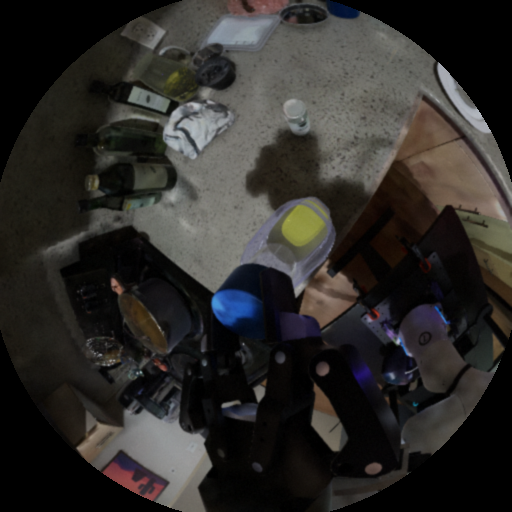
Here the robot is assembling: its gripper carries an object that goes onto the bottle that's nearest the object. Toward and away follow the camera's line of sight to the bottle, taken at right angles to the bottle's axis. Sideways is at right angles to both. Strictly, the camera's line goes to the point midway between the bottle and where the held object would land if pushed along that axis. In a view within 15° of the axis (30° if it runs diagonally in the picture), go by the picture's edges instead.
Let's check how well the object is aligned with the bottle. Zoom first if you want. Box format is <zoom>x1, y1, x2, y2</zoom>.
<zoom>200, 210, 330, 340</zoom>
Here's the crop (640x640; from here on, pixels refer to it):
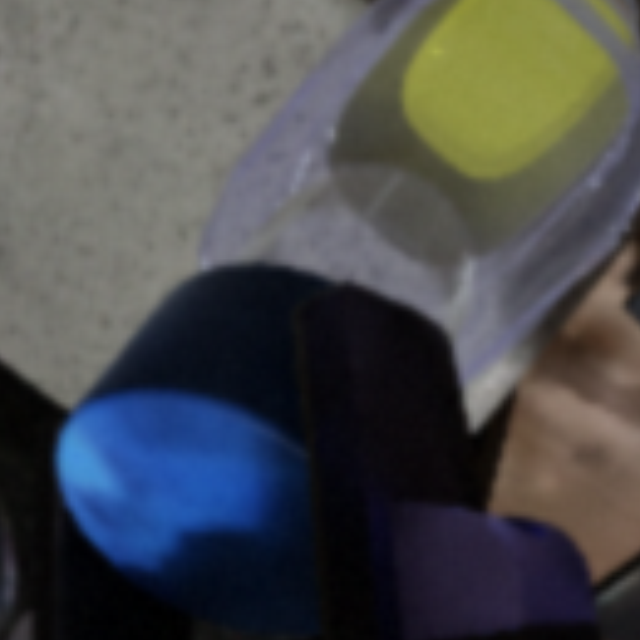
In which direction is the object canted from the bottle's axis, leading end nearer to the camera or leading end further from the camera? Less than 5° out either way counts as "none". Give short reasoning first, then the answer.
If it were straight, the object would be seen about 35° from end-on
It's seen about 45° from end-on
Its back end leans 45 - 35 = 10° further from the camera, so its leading end points nearer to the camera
Answer: nearer
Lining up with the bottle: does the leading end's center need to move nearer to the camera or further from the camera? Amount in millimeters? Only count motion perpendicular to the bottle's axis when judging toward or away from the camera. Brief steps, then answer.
Leading end at (290, 389), bottle at (335, 317)
Gap along the axis ≈ 19.0 mm
Pushed straight on, it lands at (330, 330)
Its miss has a component of 13.4 px further from the camera
Scale that way ≈ 5.68 px/mm
Offset = 13.4 / 5.68 = 2.4 mm
Answer: 2.4 mm nearer
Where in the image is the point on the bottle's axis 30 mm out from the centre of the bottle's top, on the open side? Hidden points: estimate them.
(266, 416)
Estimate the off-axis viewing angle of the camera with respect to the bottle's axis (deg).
30
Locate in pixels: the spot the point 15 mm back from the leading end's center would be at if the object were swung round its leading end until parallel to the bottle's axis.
(249, 448)
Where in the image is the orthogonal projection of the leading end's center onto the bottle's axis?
(295, 375)
